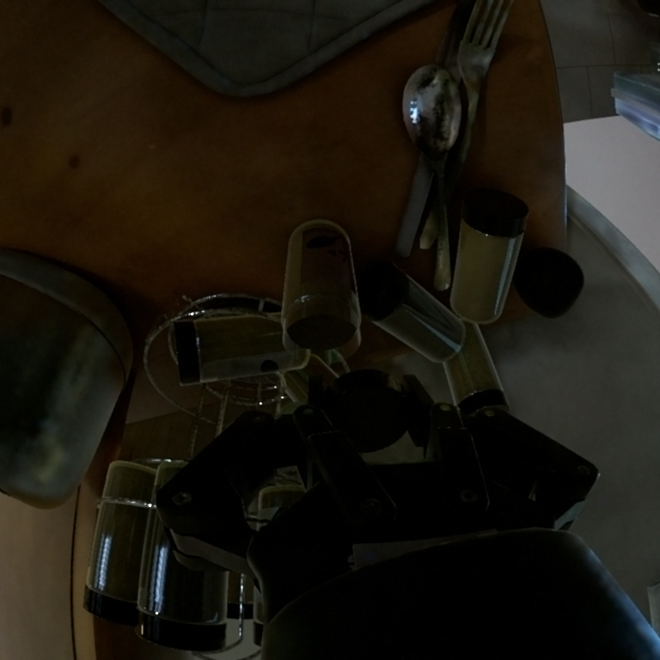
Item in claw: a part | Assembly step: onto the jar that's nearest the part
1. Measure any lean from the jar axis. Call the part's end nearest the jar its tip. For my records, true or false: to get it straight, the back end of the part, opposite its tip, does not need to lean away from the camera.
False
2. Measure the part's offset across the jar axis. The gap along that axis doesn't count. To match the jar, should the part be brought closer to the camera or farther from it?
Closer
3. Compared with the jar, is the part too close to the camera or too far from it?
Too far
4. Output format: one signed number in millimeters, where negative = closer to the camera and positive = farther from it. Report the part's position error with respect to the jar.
18.4
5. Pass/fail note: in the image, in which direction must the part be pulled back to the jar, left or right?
Left
